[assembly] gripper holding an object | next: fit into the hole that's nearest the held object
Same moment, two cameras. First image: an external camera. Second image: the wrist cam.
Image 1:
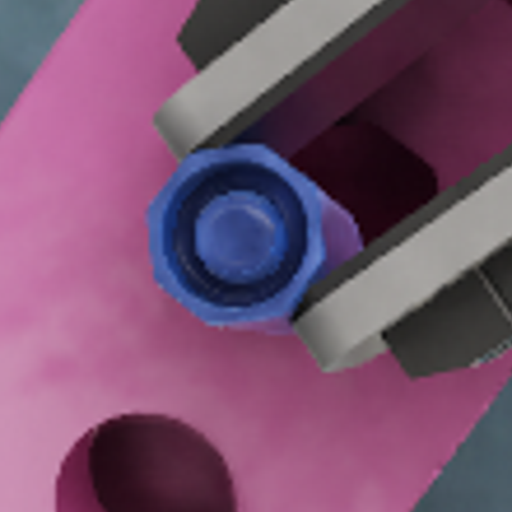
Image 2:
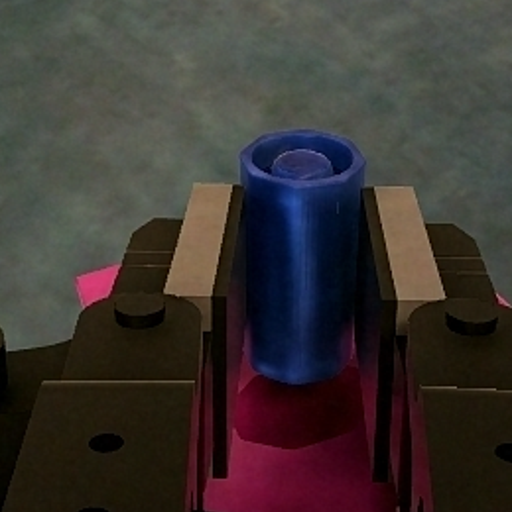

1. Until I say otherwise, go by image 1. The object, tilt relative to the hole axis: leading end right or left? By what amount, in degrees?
Right, 3°
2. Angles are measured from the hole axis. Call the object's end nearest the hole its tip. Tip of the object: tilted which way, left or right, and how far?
3° to the right
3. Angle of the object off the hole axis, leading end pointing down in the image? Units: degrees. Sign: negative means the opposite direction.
11
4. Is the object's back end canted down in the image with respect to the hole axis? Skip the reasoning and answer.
No
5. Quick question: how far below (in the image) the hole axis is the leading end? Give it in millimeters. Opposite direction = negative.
3.8
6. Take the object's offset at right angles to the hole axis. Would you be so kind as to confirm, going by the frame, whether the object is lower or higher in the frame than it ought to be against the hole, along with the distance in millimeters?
Lower, 3.8 mm
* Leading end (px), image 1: (290, 260)
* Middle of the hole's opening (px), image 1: (347, 220)
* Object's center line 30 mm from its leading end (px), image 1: (235, 234)
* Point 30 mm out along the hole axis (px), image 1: (322, 252)
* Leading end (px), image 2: (297, 352)
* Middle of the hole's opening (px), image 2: (300, 402)
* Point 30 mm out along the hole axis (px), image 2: (261, 208)
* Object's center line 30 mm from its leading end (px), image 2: (302, 163)
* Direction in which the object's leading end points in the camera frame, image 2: [0.00, 0.87, 0.48]
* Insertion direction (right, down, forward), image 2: [0.19, 0.89, 0.41]
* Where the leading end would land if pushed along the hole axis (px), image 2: (302, 374)
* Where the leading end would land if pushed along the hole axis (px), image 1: (294, 256)
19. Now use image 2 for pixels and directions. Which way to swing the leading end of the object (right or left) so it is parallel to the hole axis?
Right
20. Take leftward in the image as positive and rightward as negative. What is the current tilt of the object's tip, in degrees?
10°
